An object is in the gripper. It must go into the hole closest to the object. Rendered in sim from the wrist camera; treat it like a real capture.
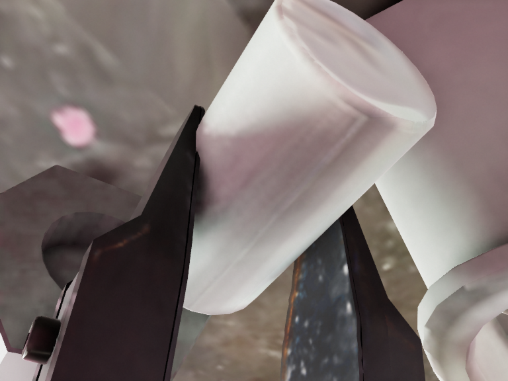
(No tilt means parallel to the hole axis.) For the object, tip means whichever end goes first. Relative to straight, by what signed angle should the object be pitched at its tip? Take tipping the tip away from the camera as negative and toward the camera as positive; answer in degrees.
+10.0°
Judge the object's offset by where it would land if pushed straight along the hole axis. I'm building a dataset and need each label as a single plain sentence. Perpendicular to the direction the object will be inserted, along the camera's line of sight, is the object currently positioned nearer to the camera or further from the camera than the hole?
It is positioned nearer to the camera.
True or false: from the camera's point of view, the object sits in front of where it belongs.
True
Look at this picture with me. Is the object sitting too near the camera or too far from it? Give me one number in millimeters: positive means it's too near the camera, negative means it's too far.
+4 mm
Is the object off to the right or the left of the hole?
It's off to the right.
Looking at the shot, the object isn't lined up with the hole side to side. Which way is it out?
Right
